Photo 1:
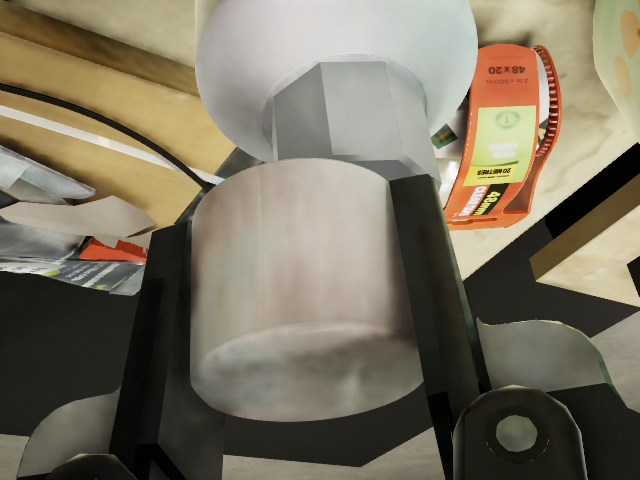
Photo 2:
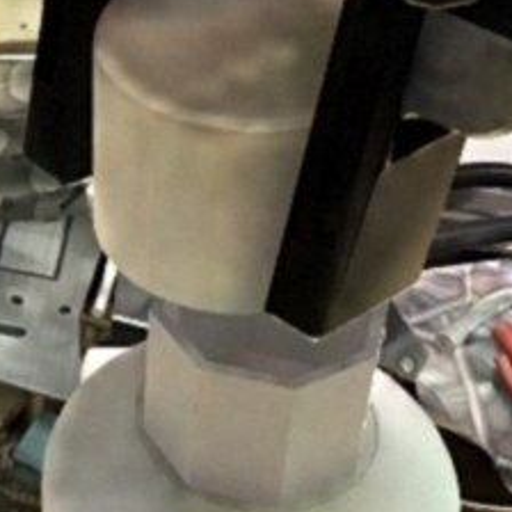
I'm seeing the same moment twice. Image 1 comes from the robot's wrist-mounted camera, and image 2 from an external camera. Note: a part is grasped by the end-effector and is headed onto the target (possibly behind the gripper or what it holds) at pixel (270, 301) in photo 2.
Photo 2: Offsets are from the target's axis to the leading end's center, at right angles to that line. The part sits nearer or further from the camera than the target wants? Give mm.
Further, 8.6 mm.
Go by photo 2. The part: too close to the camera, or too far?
Too far
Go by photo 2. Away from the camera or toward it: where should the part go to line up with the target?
Toward it
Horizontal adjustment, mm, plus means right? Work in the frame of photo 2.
5.1 mm
